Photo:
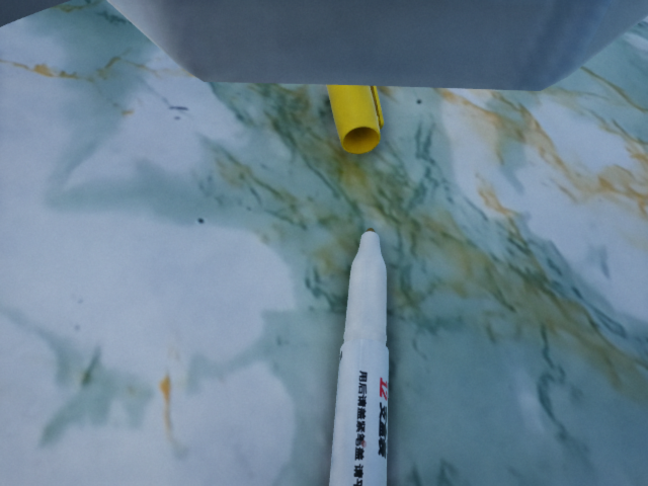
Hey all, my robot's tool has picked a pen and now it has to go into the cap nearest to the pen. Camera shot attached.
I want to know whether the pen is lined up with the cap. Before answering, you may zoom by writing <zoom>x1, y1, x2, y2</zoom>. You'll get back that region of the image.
<zoom>220, 50, 530, 360</zoom>
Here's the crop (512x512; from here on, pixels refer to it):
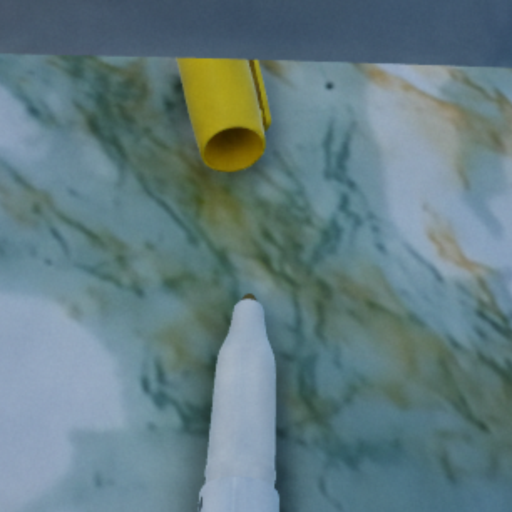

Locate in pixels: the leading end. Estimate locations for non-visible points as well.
(249, 294)

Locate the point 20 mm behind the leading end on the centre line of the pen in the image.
(243, 410)

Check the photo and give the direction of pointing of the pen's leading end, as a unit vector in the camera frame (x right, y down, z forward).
[0.09, -0.79, 0.61]

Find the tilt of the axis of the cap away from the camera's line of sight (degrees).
46°

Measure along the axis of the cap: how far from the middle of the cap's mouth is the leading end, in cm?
2.74 cm

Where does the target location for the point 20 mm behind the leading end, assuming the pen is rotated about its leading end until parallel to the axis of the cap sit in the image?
(275, 411)

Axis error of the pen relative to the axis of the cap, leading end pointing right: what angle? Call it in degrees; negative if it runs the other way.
12

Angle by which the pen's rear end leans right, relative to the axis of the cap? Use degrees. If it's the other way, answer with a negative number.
-12

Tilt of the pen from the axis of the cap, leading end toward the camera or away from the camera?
Away

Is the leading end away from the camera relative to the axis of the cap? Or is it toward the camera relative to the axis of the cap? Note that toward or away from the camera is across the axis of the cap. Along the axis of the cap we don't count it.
Away

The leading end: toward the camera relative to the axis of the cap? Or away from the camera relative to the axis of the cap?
Away
